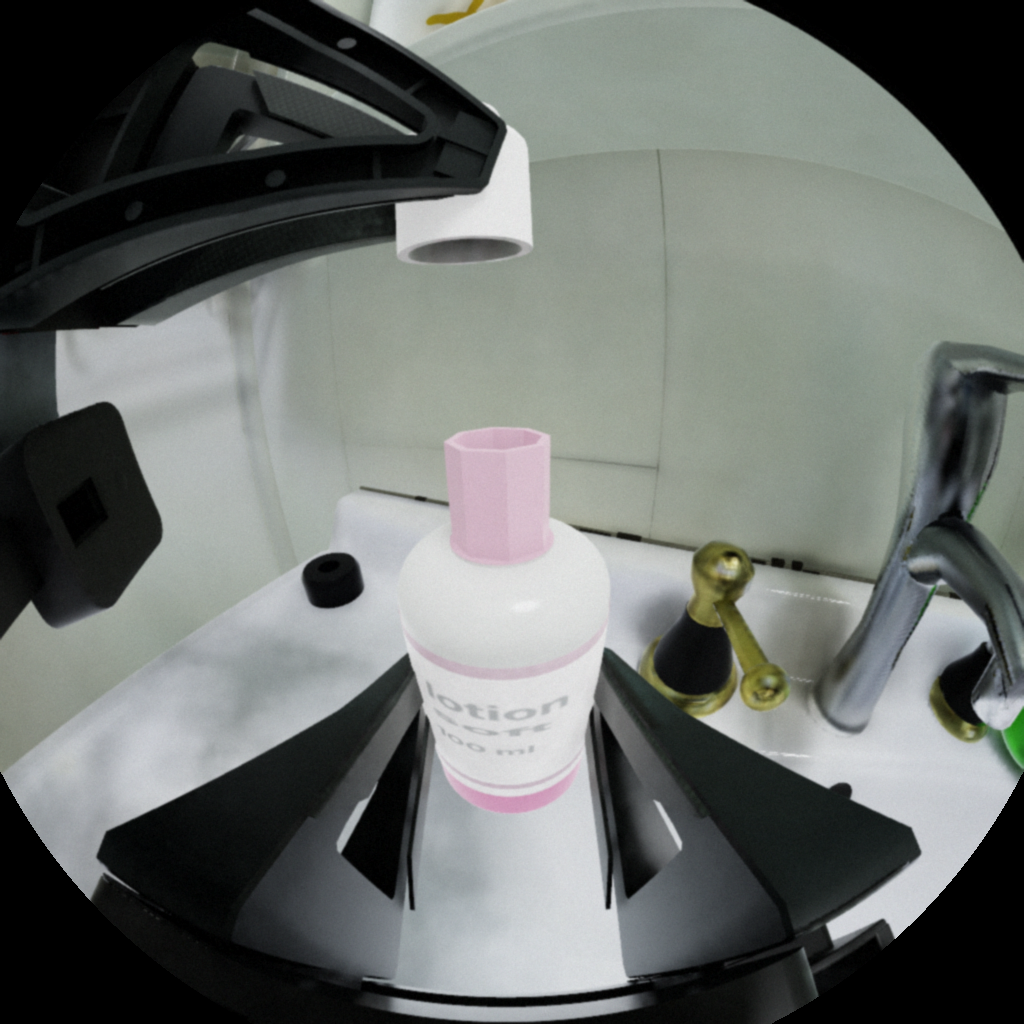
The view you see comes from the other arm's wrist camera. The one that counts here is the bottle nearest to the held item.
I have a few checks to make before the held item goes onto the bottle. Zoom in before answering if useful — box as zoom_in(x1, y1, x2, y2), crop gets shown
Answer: zoom_in(280, 150, 680, 550)
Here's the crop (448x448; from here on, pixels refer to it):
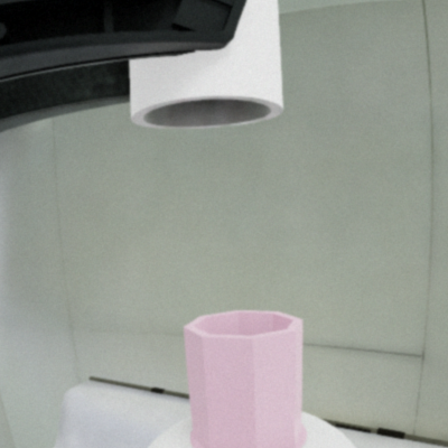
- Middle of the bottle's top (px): (243, 322)
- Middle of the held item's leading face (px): (207, 114)
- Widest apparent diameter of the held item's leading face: 152 px
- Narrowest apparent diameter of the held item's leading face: 32 px
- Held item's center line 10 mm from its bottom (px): (205, 58)
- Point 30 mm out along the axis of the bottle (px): (236, 127)
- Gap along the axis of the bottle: 33.5 mm
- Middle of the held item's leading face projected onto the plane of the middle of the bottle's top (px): (216, 316)
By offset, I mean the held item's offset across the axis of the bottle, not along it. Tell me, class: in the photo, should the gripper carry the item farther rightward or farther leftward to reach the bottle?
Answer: It should carry it farther rightward.
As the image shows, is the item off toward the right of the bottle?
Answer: No
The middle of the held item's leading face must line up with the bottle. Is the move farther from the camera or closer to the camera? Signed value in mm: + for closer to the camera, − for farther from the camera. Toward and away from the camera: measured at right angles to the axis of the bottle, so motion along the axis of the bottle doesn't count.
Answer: 5.3
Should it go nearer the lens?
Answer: Yes
